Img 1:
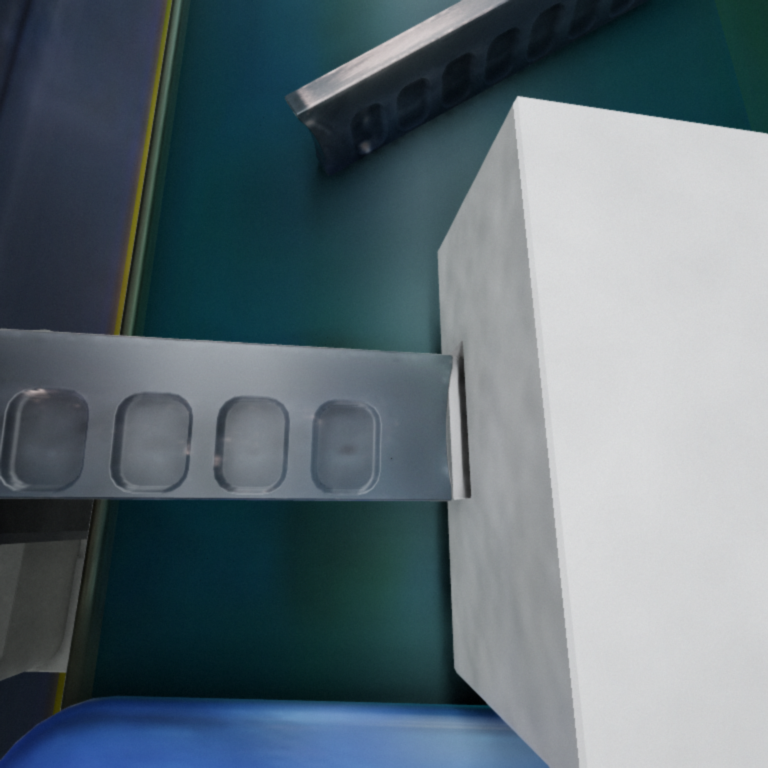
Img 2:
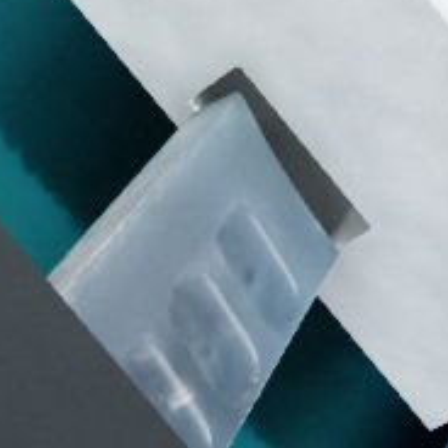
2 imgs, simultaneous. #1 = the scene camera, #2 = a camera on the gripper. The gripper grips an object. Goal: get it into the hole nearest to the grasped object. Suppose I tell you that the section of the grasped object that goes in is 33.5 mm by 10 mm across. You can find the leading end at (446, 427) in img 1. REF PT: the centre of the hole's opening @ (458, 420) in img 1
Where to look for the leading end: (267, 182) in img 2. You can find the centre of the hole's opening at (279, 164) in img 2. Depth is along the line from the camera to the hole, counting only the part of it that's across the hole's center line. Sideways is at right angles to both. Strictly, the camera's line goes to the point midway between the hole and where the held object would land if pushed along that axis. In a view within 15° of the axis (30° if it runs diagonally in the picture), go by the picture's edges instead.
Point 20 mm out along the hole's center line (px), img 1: (373, 417)
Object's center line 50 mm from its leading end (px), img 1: (228, 420)
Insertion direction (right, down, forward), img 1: [0.99, 0.04, 0.16]
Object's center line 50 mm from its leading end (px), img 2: (155, 339)
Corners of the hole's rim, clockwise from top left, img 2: (187, 101), (238, 64), (372, 228), (318, 260)
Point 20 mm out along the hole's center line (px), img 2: (240, 219)
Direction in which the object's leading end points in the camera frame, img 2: [0.36, -0.42, 0.84]
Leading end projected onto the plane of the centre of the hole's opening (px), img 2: (270, 178)
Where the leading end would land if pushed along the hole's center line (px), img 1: (454, 427)
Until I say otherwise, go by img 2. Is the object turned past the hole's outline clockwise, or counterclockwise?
clockwise
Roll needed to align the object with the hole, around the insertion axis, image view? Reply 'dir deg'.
ccw 8
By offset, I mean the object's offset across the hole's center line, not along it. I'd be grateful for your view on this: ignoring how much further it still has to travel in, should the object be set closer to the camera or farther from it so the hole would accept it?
closer
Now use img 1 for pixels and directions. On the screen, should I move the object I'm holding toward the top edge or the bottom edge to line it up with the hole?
top
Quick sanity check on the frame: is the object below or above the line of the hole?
Below
